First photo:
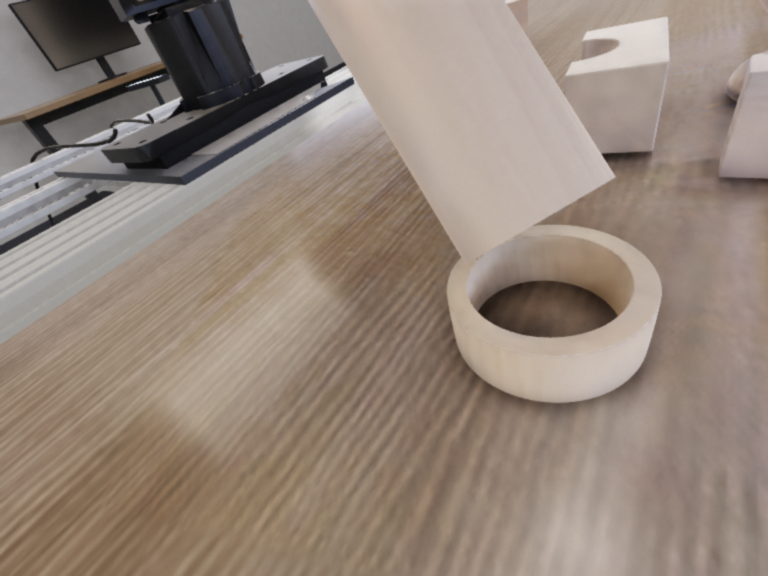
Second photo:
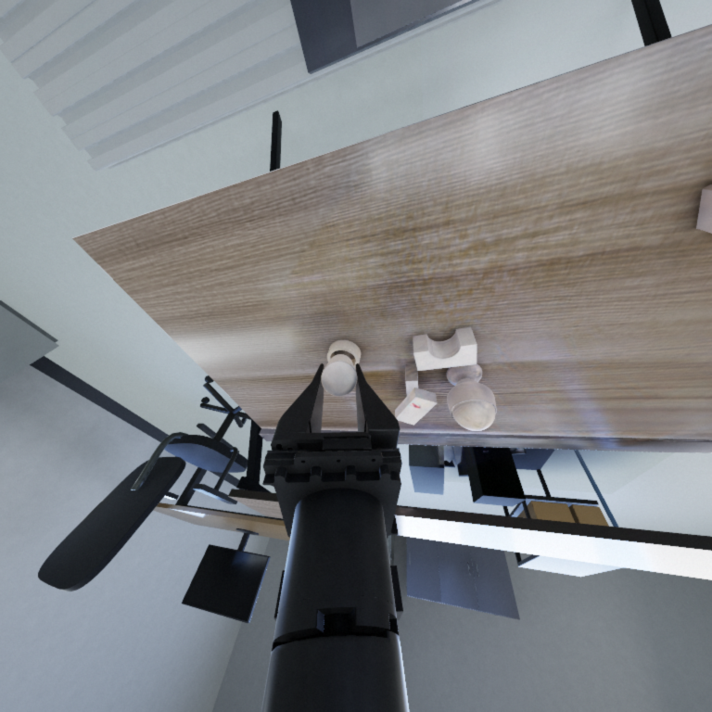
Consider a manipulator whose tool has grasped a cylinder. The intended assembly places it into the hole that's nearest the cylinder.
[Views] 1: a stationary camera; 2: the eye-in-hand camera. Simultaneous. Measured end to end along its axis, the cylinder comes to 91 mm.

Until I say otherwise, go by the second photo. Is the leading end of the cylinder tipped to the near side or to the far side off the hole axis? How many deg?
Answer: far side, 43°
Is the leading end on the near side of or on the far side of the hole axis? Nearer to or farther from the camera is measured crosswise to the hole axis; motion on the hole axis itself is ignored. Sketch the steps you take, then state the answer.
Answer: The second photo: leading end at [340, 366], hole at [343, 359]
The first photo: leading end at [534, 224], hole at [543, 278]
Let g be the gap along the axis, d the offset away from the second photo's camera, and s the offset to the right in the second photo
s ≈ -0.7 mm
In the second photo it looks 8.6 mm out along the axis: 0.73 g + 0.68 d = 8.6
In the first photo it looks 10.6 mm out along the axis: 0.76 g - 0.44 d + 0.49 s = 10.6
Solving: g = 13.4 mm, d = -1.7 mm
Answer: near side
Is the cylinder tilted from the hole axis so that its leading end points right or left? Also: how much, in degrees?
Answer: left, 1°
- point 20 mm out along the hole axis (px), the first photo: [544, 194]
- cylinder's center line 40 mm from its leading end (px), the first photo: [430, 54]
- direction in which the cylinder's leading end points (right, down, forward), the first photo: [0.50, 0.86, -0.05]
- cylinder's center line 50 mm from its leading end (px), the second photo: [340, 372]
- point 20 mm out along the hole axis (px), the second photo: [339, 371]
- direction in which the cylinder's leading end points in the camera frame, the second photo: [-0.06, -0.07, 1.00]
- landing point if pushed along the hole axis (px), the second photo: [342, 358]
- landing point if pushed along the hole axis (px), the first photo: [535, 276]
